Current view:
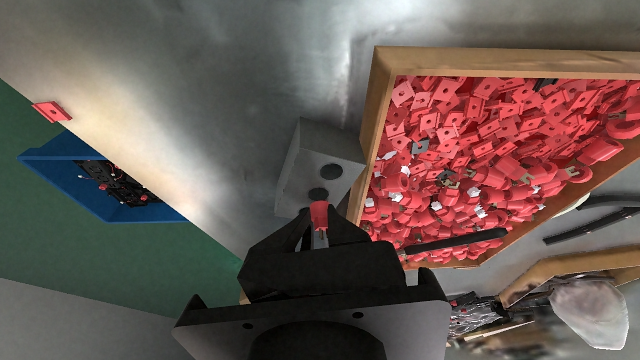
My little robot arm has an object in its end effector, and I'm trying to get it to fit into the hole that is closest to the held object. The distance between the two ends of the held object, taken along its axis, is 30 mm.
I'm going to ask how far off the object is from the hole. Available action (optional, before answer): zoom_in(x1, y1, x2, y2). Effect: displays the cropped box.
zoom_in(280, 160, 380, 260)
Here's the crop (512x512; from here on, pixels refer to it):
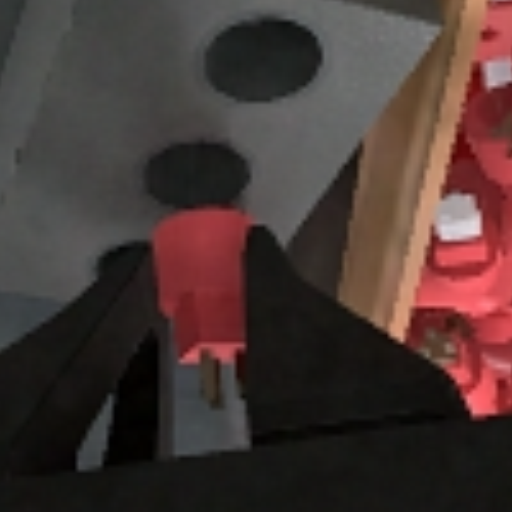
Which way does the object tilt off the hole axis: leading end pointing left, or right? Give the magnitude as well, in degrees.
left, 2°
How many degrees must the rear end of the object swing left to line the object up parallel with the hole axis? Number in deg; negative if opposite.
2
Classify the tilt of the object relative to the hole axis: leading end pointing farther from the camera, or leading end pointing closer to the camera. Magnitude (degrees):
closer, 15°
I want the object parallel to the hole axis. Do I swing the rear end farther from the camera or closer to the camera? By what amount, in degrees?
closer, 15°
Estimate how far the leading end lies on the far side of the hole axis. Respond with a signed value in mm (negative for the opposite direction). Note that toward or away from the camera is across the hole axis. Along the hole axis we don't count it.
8.0
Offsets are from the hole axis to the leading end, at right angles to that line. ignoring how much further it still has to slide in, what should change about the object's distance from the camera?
make it closer
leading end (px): (203, 225)
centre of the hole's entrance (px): (196, 176)
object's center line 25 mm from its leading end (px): (220, 374)
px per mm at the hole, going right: 6.1
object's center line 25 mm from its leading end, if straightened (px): (212, 359)
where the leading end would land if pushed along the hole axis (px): (202, 206)
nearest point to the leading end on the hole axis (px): (197, 196)
